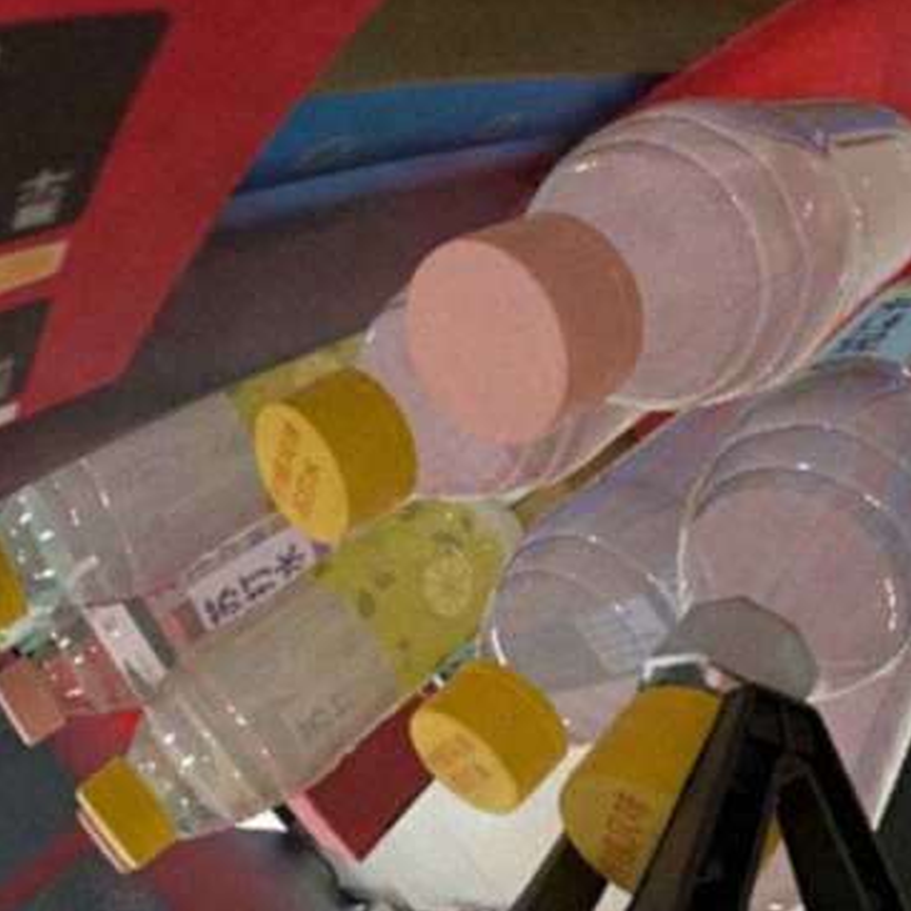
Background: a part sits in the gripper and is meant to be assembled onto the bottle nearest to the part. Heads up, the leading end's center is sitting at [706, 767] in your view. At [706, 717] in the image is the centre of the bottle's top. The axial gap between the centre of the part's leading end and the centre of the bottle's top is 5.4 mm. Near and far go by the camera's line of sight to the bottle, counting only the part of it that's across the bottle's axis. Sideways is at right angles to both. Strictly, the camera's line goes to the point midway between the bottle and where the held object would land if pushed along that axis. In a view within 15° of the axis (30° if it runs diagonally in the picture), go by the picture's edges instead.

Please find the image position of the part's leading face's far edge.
[674, 812]
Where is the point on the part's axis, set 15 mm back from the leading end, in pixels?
[659, 834]
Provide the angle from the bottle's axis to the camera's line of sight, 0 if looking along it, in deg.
51°
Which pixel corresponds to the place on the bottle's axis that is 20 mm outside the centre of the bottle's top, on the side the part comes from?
[643, 807]
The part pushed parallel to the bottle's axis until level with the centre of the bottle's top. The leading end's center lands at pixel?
[722, 744]
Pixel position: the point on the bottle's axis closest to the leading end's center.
[690, 740]
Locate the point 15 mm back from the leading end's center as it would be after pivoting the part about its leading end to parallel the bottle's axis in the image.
[660, 836]
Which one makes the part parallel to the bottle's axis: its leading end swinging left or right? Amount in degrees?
Left, 1°
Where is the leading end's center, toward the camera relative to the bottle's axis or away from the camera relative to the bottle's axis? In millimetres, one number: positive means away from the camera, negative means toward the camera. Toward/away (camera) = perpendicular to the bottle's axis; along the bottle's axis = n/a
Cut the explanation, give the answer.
+3
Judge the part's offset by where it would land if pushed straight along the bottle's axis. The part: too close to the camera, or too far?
Too far
